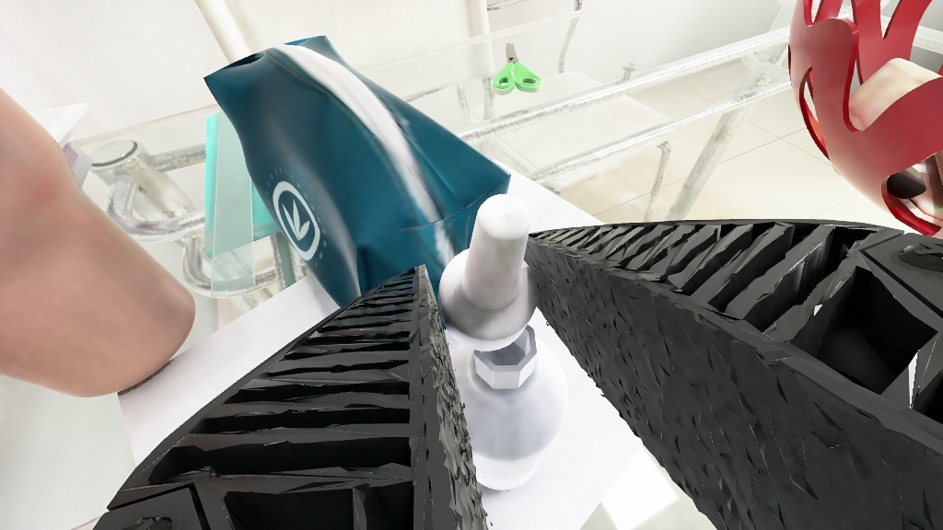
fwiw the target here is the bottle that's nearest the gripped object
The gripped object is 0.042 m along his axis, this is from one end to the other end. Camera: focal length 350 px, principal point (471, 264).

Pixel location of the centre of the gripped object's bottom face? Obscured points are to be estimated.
(484, 307)

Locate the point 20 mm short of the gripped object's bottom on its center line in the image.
(490, 278)

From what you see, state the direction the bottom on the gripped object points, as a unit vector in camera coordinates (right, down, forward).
[-0.02, 0.36, 0.93]

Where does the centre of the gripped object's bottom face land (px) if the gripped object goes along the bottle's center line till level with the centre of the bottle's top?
(485, 318)

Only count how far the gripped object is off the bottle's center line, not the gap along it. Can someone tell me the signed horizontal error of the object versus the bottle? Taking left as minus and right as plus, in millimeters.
-4.5 mm

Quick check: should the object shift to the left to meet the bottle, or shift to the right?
It should shift to the right.

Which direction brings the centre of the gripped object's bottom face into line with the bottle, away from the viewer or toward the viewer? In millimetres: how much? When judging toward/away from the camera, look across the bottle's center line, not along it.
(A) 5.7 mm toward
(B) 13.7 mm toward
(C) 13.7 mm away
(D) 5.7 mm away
A

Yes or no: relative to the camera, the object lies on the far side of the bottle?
Yes

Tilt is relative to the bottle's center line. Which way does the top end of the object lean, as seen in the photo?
Right

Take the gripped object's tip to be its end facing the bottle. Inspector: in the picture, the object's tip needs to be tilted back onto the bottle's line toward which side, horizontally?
Right

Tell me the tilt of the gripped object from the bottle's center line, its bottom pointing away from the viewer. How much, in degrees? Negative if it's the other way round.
+16

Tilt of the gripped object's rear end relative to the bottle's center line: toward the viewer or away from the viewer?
toward

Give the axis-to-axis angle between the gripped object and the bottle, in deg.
17
